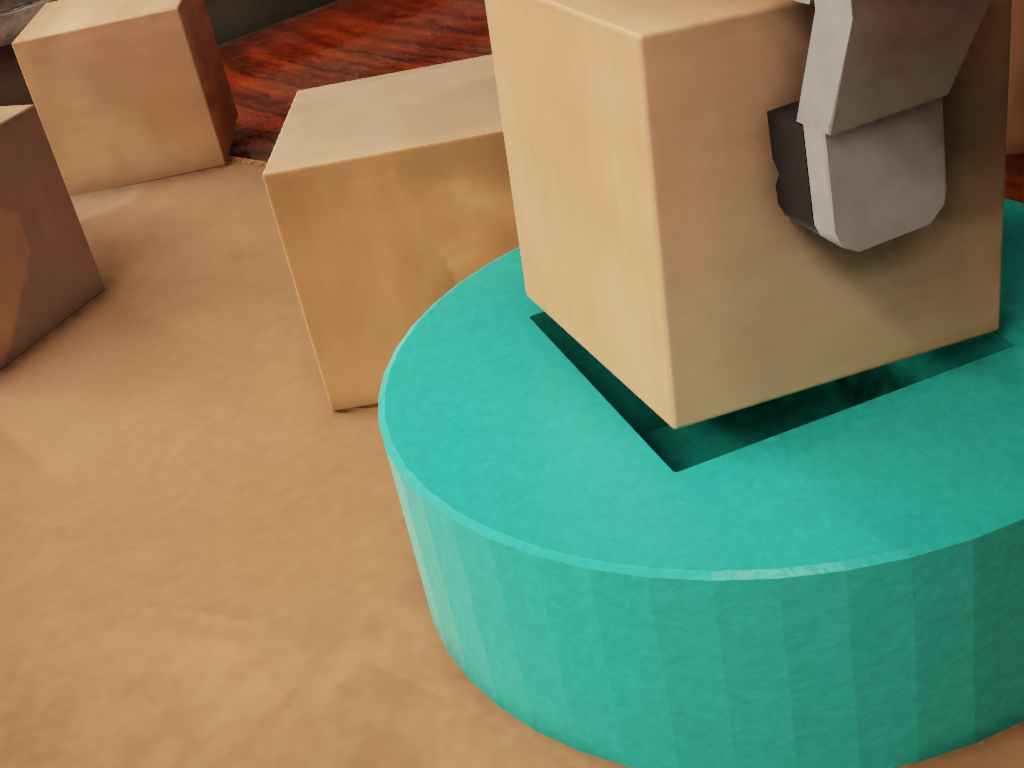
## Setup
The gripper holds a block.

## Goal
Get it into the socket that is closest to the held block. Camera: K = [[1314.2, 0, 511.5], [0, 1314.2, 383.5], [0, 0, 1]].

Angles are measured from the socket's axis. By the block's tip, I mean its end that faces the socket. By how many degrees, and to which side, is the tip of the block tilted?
3° to the left

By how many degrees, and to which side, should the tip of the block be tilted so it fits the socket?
3° to the right

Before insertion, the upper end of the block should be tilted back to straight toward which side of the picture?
Left

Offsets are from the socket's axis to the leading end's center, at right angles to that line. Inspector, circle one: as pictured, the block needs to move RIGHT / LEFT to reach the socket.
Right

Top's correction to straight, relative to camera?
3° toward the camera.

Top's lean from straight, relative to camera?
3° away from the camera.
